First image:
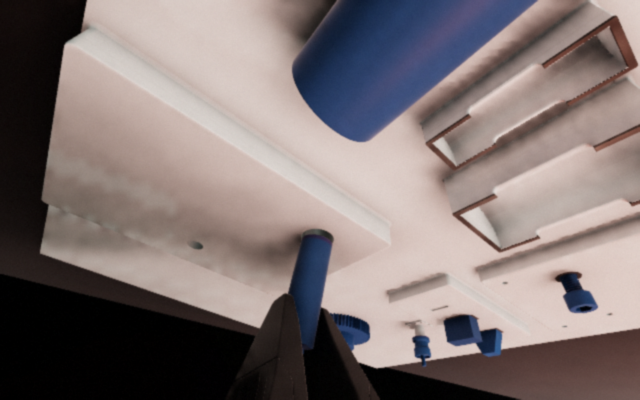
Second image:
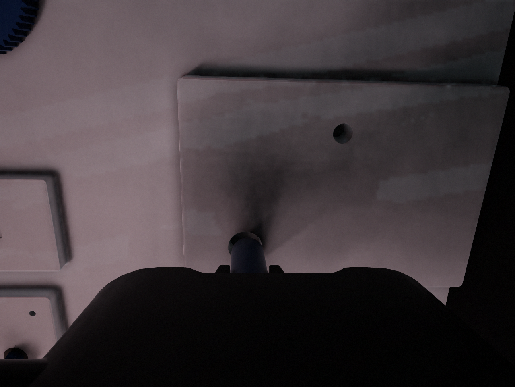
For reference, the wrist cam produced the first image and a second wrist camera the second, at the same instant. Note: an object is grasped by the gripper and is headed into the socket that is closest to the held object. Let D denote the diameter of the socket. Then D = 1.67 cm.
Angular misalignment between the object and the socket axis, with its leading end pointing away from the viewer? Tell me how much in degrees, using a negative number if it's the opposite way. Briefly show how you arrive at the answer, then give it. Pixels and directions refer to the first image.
If it were straight, the object would be seen about 57° from end-on
It's seen about 65° from end-on
Its back end leans 65 - 57 = 8° away from the viewer, so its leading end points toward the viewer
=> -8
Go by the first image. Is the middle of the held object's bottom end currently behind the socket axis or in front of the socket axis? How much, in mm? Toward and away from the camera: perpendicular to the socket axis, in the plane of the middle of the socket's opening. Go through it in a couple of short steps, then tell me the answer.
The first image: leading end at [317, 241], socket at [317, 238]
The second image: leading end at [247, 252], socket at [245, 247]
Let g be the gap along the axis, d the offset away from the first image's camera, and s the offset to the right in the first image
s ≈ 0.0 mm
In the first image it looks 1.4 mm out along the axis: 0.83 g + 0.56 d = 1.4
In the second image it looks 2.8 mm out along the axis: 0.47 g - 0.75 d + 0.47 s = 2.8
Solving: g = 3.0 mm, d = -1.9 mm
=> 1.9 mm in front
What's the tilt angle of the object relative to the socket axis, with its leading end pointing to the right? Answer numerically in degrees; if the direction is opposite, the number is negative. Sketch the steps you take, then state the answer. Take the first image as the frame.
Leading end at [317, 241]
30 mm back along its center line: [304, 300]
If it were straight, that would be at [310, 297]
The difference has a component of 6.1 px to the left
At about 2.22 px/mm, that's 6.1 / 2.22 = 2.7 mm
Its back end leans asin(2.7 / 30) = 5° that way, so its leading end points to the right
=> 5
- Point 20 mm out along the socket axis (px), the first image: [313, 273]
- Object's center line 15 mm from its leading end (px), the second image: [248, 263]
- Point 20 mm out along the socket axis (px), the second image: [246, 267]
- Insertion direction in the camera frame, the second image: [-0.05, -0.34, 0.94]
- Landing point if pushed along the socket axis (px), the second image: [247, 249]
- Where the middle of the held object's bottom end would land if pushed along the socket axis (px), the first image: [317, 236]
